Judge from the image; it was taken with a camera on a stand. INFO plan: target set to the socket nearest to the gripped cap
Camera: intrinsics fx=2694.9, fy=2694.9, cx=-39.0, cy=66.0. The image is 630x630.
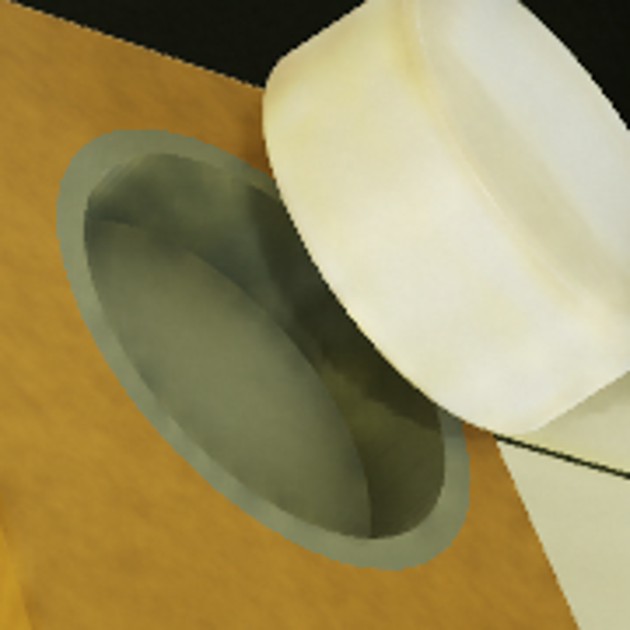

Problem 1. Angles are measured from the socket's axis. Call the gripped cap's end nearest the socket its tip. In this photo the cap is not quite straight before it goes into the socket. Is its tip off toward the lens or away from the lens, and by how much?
Toward the lens, 3°
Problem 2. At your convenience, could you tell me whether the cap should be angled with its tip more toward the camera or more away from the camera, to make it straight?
Away
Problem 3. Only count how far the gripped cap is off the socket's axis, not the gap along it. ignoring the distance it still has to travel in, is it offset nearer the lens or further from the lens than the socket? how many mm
further from the lens, 11.6 mm
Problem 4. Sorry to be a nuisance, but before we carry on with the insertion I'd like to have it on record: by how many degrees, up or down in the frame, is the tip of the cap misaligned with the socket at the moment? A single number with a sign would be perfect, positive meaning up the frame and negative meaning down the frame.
+7°
